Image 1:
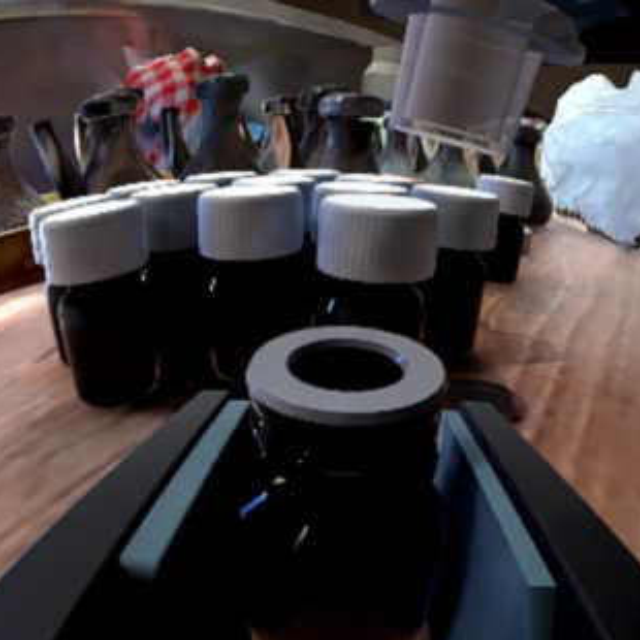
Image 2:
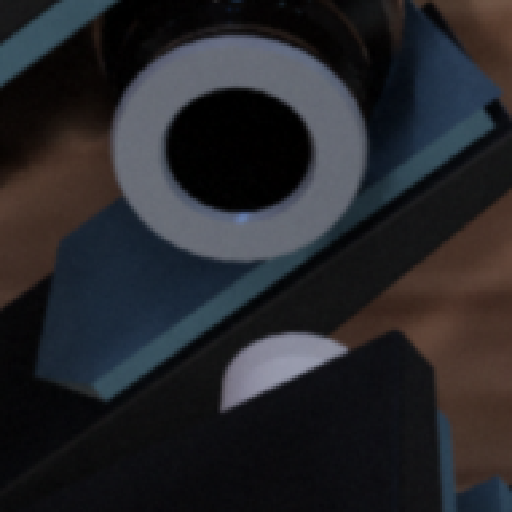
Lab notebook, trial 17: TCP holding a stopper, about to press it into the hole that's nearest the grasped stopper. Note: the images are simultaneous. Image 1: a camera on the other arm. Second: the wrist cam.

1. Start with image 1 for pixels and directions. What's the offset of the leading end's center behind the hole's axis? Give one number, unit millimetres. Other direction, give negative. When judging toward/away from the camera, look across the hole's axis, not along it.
1
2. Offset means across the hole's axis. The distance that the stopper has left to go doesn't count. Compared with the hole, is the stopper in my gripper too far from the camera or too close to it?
It's too far from the camera.
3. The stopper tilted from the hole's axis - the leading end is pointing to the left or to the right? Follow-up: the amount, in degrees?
8 degrees left
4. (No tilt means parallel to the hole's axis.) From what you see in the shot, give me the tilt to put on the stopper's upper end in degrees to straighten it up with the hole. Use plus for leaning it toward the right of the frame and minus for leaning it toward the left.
-8°
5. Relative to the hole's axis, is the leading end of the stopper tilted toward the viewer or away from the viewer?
Away
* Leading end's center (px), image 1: [448, 140]
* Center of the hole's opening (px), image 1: [347, 362]
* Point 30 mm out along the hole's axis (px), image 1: [364, 31]
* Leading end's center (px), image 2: [296, 385]
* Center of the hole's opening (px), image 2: [237, 156]
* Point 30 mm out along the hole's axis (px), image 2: [222, 391]
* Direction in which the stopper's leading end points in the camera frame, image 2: [0.05, -0.62, 0.78]
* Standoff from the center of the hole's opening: 21 mm
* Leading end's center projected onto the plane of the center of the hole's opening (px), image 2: [300, 222]
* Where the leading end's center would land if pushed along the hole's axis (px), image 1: [423, 364]
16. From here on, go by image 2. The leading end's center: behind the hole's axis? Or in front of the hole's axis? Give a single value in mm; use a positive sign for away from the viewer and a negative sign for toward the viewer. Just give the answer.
5
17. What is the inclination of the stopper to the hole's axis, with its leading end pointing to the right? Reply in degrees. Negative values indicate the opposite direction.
-1
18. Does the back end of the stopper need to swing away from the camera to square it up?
No
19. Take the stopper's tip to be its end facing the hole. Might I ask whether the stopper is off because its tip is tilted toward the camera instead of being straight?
Yes
